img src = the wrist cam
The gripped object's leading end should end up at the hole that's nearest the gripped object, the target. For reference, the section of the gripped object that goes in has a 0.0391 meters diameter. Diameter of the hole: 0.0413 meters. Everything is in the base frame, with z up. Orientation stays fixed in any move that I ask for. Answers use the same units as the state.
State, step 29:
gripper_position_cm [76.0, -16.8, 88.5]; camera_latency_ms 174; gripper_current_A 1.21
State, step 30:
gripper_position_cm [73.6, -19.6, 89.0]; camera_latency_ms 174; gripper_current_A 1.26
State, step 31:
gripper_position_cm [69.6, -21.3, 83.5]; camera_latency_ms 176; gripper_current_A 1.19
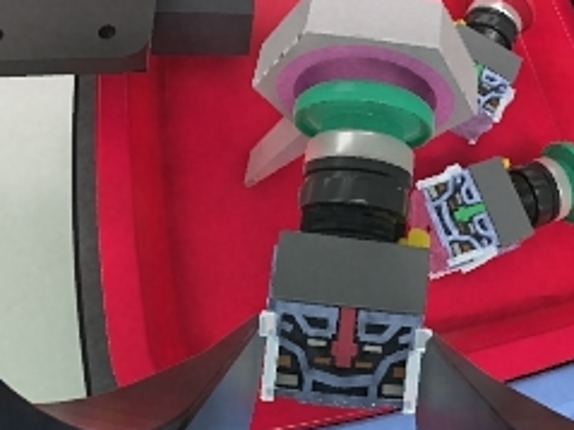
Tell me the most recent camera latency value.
176 ms
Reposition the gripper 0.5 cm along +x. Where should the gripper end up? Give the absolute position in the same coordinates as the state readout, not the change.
[70.1, -21.3, 83.5]
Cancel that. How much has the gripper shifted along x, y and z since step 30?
[-4.0, -1.7, -5.5]
